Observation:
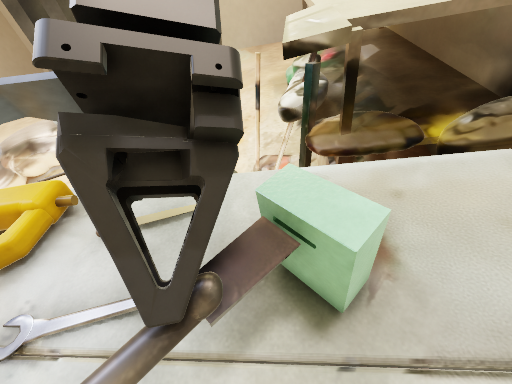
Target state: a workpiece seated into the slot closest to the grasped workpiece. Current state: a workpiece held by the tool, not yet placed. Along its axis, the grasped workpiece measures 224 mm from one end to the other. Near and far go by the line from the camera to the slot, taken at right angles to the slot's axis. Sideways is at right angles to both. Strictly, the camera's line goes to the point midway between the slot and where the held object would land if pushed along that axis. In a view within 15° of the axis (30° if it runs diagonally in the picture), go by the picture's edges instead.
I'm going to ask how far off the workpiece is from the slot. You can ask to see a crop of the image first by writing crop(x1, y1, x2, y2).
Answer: crop(120, 124, 380, 384)
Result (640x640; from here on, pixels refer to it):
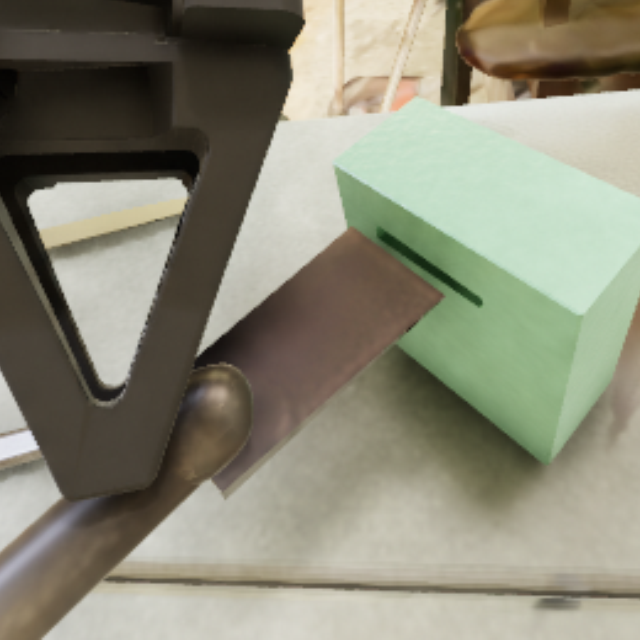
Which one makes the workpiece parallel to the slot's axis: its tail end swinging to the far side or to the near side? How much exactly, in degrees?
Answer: 3° to the near side
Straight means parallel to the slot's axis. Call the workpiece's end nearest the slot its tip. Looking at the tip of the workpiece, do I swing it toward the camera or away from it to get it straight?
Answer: Away
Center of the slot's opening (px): (425, 264)
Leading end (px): (395, 259)
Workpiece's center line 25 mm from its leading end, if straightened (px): (318, 330)
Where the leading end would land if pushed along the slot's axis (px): (411, 244)
